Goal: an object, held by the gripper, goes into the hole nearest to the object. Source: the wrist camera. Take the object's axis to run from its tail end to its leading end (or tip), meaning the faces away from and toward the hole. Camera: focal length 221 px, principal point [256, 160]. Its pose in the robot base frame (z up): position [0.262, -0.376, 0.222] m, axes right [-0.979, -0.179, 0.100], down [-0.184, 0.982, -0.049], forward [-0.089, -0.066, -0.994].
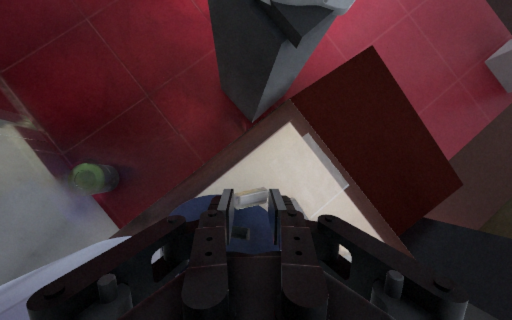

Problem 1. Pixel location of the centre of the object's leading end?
[250, 205]

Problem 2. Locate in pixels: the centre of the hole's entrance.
[226, 230]

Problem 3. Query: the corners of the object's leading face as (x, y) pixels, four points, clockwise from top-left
[233, 207], [262, 199], [266, 203], [236, 211]

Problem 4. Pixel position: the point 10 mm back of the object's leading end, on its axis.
[250, 193]

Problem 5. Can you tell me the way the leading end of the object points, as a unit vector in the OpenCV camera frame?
[-0.04, 0.93, 0.35]

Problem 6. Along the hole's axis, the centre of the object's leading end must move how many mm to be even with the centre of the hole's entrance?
17.3 mm

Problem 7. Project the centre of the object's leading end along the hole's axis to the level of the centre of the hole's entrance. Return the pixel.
[246, 222]

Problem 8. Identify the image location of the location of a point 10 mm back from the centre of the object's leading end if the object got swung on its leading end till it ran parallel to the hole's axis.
[253, 194]

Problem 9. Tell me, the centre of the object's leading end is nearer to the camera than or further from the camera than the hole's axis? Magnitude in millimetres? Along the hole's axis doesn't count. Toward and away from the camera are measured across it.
further, 12.1 mm

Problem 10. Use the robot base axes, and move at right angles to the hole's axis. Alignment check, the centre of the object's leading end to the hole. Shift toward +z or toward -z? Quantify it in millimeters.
+z, 9.6 mm

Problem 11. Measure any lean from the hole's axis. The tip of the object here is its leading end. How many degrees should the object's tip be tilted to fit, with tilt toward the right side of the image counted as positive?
-10°

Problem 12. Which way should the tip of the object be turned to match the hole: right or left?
Left

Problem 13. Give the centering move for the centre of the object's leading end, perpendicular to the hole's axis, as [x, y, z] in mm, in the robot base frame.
[13.9, 5.5, 9.6]

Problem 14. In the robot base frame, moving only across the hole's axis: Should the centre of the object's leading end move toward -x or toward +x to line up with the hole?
+x

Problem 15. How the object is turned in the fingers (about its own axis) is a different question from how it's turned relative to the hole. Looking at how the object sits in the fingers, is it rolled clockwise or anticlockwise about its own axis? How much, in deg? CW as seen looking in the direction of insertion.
anticlockwise, 27 deg

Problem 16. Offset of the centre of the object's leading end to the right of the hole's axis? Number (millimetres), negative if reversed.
13.0

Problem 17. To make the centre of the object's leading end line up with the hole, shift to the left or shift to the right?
left

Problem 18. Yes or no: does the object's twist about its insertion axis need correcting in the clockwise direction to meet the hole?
Yes

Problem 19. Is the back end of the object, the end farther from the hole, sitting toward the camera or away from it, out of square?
Away from it

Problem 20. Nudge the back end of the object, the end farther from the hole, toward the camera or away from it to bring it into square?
Toward the camera
